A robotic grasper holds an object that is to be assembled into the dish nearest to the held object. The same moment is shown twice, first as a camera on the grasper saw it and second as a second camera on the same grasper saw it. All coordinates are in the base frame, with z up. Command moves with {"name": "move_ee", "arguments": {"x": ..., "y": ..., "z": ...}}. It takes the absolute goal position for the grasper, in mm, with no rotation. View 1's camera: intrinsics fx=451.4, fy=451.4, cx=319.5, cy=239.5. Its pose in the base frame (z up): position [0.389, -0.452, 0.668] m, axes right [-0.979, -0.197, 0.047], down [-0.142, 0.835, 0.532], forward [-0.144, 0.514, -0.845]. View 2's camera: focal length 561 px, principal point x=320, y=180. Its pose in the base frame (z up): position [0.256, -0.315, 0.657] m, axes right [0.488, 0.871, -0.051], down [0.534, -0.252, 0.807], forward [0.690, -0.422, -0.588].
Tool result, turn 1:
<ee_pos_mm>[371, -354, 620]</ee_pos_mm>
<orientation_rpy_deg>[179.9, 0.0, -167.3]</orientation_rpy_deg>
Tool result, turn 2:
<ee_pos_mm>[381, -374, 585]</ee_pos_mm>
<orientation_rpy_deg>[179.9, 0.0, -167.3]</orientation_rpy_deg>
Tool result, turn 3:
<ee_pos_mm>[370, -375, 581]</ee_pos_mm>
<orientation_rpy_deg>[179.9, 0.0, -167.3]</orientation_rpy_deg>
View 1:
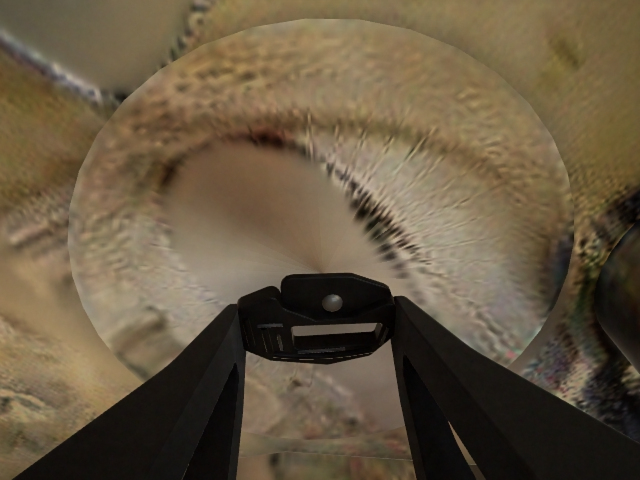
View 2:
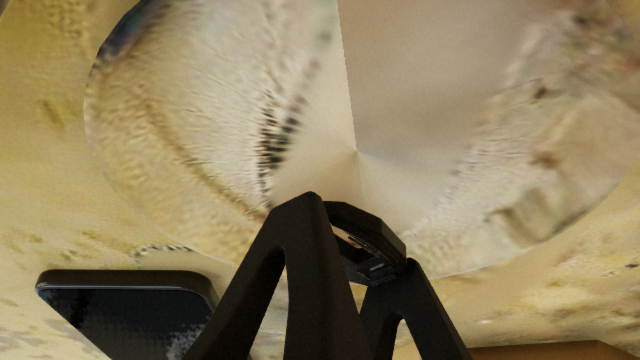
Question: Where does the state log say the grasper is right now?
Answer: [370, -375, 581]

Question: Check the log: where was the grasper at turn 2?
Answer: [381, -374, 585]

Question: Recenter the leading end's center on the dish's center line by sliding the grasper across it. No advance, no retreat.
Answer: {"name": "move_ee", "arguments": {"x": 367, "y": -369, "z": 581}}
